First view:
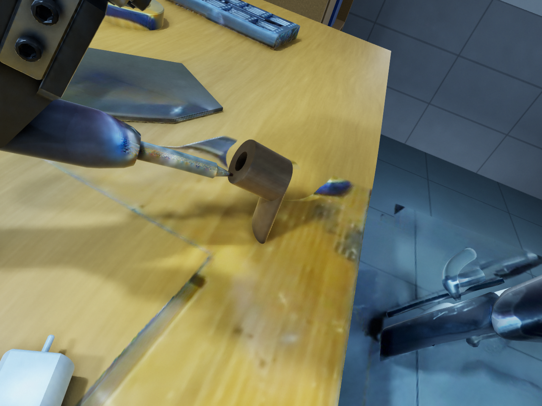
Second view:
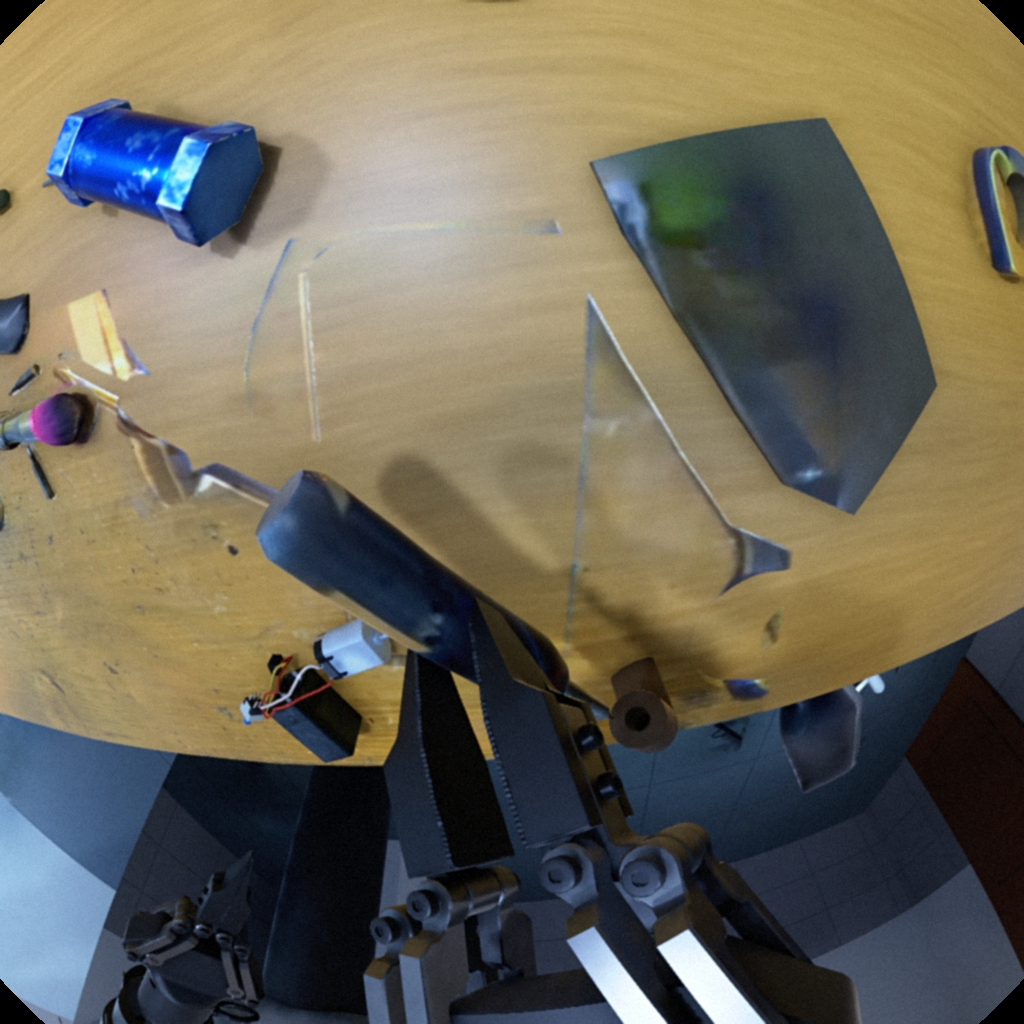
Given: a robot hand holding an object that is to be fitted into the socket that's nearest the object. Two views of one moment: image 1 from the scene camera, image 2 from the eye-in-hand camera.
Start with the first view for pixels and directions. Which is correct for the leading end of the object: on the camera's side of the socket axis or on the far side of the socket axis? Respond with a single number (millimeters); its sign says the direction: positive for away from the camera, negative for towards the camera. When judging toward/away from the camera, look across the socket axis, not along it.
-4.6
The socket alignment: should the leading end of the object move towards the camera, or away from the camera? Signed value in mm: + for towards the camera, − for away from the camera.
-4.6
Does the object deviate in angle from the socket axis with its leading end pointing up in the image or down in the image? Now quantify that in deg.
Up, 11.7°
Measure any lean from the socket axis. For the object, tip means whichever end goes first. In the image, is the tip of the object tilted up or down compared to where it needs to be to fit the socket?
up
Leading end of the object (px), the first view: [233, 175]
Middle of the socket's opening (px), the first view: [241, 161]
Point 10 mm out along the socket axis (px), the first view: [221, 151]
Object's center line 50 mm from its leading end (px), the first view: [108, 146]
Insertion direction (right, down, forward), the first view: [0.78, 0.36, 0.51]
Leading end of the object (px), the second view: [612, 718]
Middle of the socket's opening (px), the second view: [637, 718]
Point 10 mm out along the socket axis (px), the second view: [629, 714]
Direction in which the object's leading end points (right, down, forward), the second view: [0.62, 0.57, 0.54]
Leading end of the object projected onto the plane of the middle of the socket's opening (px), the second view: [615, 719]
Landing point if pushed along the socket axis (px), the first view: [238, 177]
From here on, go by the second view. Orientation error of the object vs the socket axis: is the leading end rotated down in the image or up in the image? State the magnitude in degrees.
Down, 7.4°
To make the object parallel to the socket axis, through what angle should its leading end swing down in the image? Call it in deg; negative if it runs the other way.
-7.4
